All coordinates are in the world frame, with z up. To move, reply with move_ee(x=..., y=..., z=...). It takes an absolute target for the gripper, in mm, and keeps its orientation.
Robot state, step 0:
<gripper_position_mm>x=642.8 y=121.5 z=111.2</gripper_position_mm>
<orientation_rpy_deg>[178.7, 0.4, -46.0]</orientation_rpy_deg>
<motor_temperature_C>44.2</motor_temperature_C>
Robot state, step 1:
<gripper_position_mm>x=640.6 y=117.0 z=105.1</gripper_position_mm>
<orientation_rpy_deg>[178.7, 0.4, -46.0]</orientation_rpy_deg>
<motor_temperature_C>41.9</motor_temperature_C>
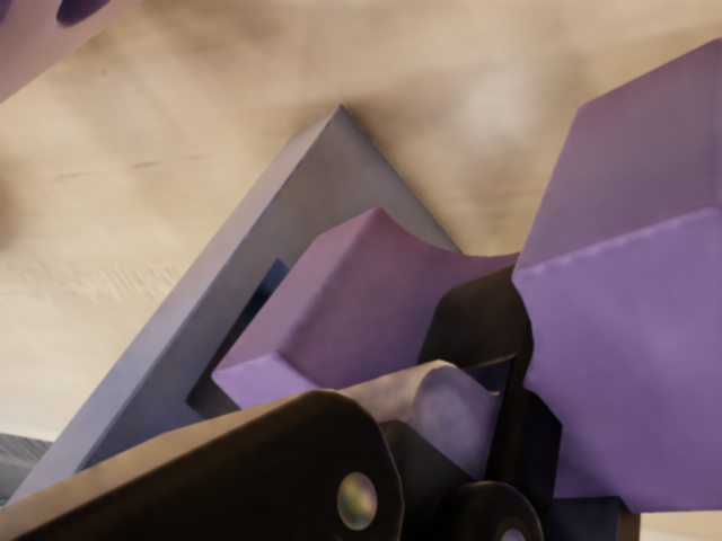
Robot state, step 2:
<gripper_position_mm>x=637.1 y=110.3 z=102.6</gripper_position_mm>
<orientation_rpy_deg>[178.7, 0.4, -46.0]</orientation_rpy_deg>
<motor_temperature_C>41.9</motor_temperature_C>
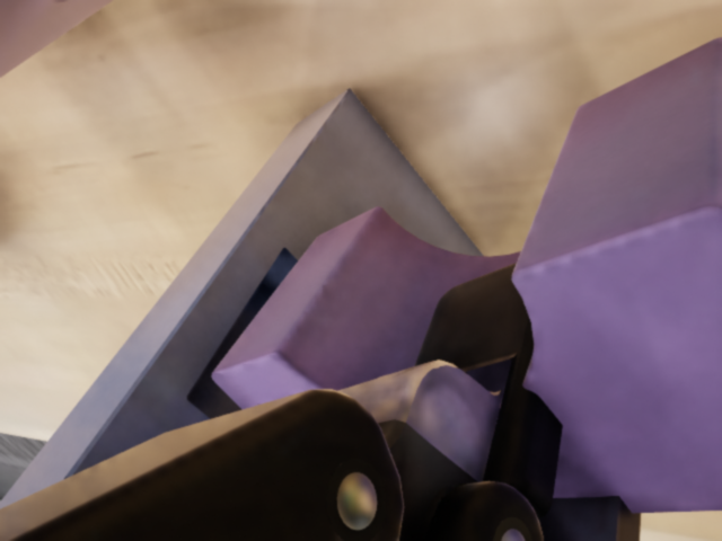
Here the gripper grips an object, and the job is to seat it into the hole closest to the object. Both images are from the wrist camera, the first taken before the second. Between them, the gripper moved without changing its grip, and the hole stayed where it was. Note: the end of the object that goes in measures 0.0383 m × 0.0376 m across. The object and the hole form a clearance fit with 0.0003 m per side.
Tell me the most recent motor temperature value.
41.9 C
